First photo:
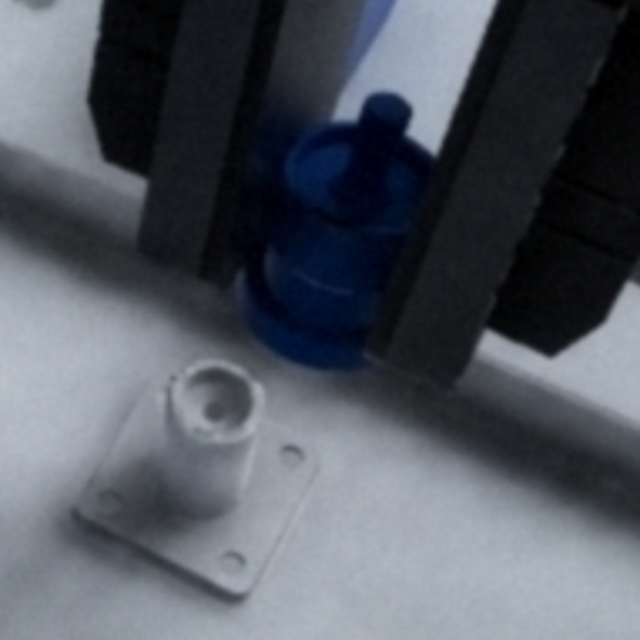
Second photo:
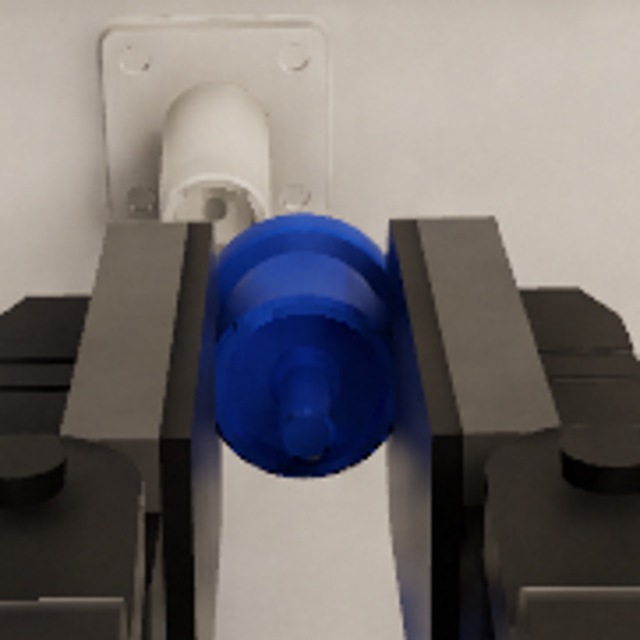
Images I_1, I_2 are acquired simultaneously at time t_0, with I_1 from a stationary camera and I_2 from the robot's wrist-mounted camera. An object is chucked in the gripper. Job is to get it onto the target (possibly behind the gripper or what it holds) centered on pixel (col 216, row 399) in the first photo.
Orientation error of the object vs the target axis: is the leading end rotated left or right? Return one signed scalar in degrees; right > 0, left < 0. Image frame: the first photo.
-2
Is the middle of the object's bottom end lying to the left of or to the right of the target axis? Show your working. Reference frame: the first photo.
Leading end at [322, 308], target at [216, 399]
Gap along the axis ≈ 15.8 mm
Pushed straight on, it lands at [295, 407]
Its miss has a component of 78.0 px right
Scale that way ≈ 11.96 px/mm
Offset = 78.0 / 11.96 = 6.5 mm
Answer: right
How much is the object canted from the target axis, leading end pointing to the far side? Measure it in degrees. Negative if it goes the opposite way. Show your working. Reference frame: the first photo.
Leading end at [322, 308]
20 mm back along its center line: [383, 122]
If it were straight, that would be at [365, 156]
The difference has a component of 40.0 px to the far side
At about 11.24 px/mm, that's 40.0 / 11.24 = 3.6 mm
Its tail end leans asin(3.6 / 20) = 10° that way, so its leading end points to the near side
Answer: -10
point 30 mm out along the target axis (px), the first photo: [259, 195]
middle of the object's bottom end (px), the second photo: [301, 305]
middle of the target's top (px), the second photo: [214, 224]
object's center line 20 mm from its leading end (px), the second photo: [305, 425]
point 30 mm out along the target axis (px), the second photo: [211, 460]
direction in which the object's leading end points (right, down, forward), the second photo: [-0.04, -0.33, 0.94]
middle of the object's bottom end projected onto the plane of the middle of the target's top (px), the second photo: [296, 192]
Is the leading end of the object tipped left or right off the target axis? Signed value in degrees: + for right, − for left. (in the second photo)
1
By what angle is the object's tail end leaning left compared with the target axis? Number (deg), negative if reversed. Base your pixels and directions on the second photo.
1
